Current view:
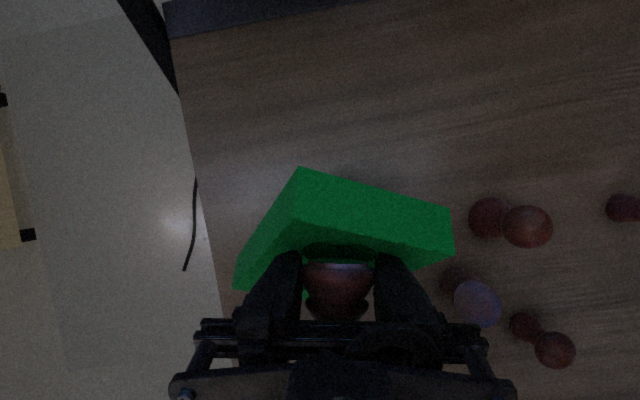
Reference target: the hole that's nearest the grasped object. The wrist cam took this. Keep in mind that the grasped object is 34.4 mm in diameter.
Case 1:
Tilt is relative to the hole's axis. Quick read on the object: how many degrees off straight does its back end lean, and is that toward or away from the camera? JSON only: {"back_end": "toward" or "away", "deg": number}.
{"back_end": "away", "deg": 23}
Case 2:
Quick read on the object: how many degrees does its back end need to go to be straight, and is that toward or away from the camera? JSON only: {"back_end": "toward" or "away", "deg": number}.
{"back_end": "toward", "deg": 23}
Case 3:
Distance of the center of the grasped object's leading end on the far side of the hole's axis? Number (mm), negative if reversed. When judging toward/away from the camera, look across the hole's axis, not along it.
-8.3
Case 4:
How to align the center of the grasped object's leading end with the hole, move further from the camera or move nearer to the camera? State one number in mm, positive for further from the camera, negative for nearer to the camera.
+8.3
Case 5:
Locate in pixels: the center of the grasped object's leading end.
[338, 260]
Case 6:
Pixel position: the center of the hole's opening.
[338, 254]
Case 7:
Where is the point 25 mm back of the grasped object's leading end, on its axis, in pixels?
[336, 317]
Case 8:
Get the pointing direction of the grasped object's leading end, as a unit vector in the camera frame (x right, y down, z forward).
[0.03, -0.99, 0.10]
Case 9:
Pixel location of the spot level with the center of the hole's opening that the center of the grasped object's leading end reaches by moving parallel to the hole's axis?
[338, 248]
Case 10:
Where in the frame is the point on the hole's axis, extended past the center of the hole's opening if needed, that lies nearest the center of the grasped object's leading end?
[338, 266]
